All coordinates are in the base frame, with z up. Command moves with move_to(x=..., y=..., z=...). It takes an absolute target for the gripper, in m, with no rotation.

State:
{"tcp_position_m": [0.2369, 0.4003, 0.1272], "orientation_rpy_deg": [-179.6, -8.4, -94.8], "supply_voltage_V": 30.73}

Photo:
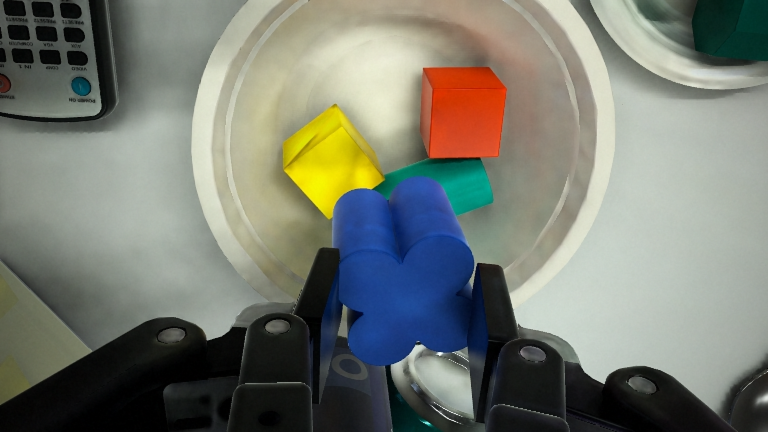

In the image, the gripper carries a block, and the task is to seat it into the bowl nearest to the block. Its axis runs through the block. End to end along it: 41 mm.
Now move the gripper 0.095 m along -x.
move_to(x=0.1419, y=0.4003, z=0.1272)
